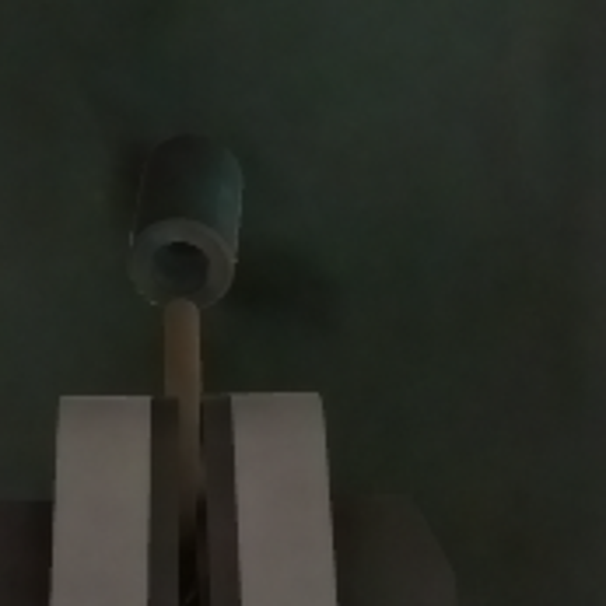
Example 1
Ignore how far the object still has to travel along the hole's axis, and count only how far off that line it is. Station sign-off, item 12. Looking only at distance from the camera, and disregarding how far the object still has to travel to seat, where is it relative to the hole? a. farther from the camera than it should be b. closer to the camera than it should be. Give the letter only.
a
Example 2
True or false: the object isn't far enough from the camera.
False
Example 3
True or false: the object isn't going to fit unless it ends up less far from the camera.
True
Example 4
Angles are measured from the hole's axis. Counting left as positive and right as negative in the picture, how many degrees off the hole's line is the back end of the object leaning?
-5°
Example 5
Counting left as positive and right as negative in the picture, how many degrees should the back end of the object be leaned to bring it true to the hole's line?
5°
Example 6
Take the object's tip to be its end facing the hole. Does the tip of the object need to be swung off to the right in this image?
Yes.
